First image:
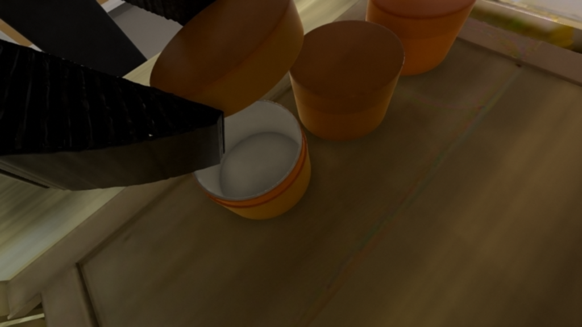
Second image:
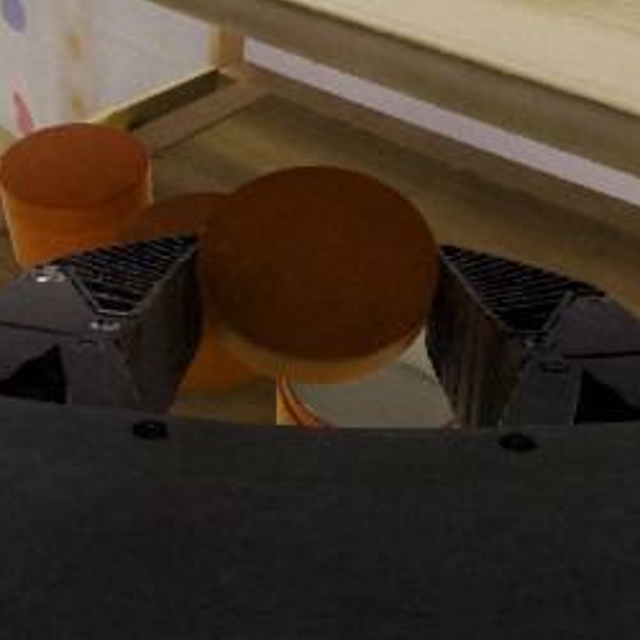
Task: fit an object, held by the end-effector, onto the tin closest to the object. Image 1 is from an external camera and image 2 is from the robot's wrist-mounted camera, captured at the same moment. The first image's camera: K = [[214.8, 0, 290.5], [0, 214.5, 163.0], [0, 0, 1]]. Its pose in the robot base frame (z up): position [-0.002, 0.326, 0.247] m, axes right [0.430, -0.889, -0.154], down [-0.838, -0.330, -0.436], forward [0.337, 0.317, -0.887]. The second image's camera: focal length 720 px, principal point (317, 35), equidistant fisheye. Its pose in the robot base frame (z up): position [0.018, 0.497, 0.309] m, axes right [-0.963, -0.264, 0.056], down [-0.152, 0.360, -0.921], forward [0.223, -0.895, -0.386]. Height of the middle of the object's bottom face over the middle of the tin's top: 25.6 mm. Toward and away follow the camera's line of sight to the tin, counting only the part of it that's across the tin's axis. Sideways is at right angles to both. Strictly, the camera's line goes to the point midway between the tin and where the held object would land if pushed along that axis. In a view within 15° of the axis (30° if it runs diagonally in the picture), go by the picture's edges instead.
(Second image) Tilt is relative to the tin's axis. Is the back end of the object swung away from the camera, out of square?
No
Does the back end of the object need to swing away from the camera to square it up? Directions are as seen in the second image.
Yes
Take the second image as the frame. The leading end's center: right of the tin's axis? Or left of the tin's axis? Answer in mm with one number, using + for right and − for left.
-17.8
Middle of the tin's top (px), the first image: (244, 144)
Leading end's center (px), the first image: (234, 62)
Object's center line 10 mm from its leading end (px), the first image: (215, 36)
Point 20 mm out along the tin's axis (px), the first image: (224, 113)
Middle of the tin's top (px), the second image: (383, 360)
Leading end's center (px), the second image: (316, 281)
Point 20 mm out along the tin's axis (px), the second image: (393, 303)
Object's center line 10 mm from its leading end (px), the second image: (318, 256)
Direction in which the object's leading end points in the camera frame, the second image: [-0.03, 0.79, 0.61]
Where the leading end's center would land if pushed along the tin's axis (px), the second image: (311, 356)
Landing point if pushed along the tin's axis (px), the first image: (256, 110)
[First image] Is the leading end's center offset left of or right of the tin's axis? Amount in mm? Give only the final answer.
11.5 mm right
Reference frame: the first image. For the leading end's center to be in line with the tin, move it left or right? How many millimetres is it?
11.5 mm left
